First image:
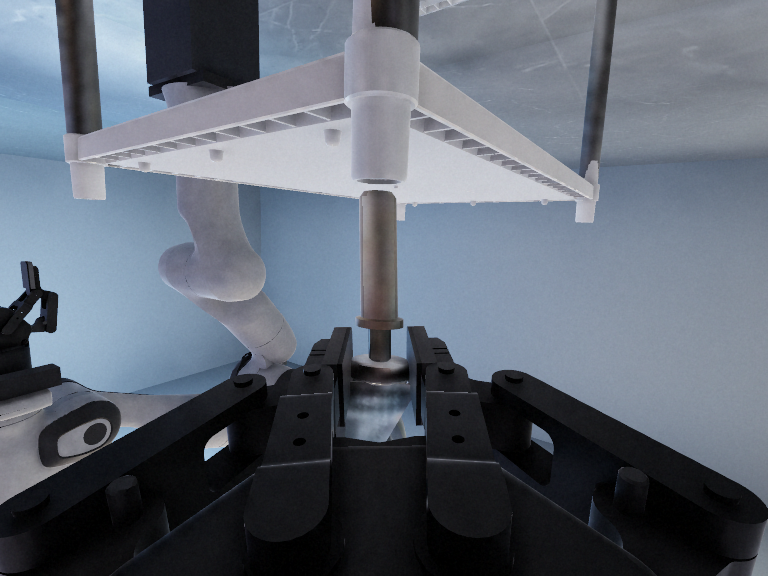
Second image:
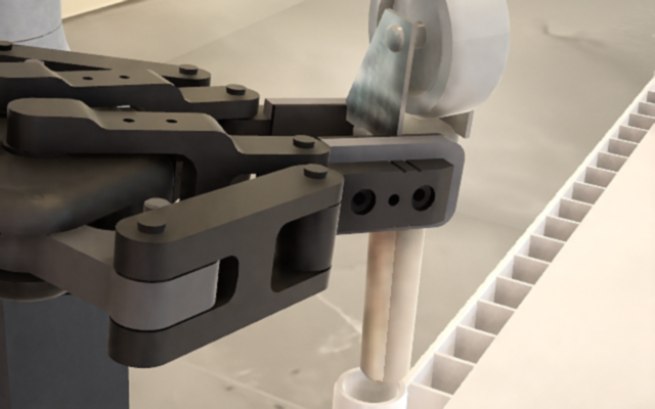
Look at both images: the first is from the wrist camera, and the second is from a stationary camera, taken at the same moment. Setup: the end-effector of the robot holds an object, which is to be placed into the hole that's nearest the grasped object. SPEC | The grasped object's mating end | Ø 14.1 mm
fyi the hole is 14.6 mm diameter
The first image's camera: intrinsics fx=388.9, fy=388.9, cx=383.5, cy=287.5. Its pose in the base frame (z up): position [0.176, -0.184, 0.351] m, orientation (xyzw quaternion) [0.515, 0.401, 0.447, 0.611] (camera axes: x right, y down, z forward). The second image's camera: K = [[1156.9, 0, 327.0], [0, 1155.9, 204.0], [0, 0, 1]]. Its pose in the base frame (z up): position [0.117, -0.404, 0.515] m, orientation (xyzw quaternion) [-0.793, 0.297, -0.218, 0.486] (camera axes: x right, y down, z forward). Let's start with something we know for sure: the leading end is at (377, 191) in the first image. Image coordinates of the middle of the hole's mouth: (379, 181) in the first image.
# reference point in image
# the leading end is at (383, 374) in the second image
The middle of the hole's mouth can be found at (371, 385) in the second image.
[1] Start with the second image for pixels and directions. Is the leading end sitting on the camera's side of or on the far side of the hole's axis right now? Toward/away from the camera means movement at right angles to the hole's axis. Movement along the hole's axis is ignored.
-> Far side
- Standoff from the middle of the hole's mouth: 3 mm
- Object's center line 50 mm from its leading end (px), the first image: (375, 323)
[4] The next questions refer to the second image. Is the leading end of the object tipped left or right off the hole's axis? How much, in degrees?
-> 0°
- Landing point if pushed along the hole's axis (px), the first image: (377, 182)
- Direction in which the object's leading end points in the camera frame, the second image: [-0.06, 0.90, 0.42]
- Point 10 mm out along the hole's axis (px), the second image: (373, 354)
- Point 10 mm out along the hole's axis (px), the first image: (378, 210)
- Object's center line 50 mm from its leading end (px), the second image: (398, 209)
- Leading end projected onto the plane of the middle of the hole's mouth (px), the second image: (382, 384)
